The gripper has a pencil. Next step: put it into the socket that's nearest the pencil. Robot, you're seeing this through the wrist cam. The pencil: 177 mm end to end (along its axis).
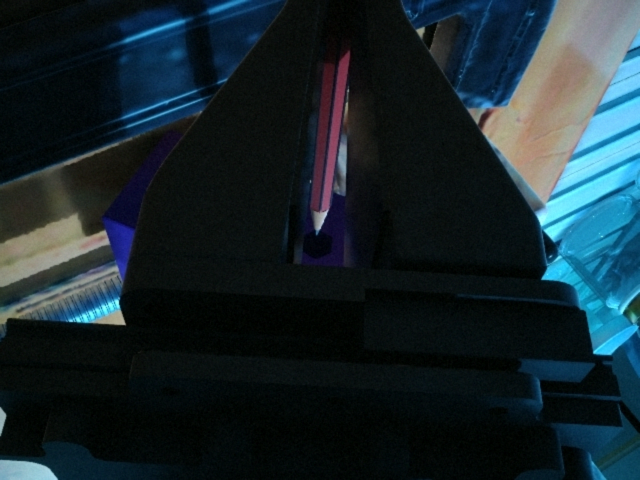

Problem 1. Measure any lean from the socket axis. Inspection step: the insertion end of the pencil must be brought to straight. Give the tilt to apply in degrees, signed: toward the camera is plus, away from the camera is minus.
7°
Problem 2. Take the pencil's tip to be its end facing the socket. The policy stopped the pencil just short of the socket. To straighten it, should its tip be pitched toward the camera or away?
Its tip should be pitched toward the camera.
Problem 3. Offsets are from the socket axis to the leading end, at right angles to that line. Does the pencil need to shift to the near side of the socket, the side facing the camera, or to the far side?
far
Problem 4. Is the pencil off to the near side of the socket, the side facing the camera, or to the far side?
near
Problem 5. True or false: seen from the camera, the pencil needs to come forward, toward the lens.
False
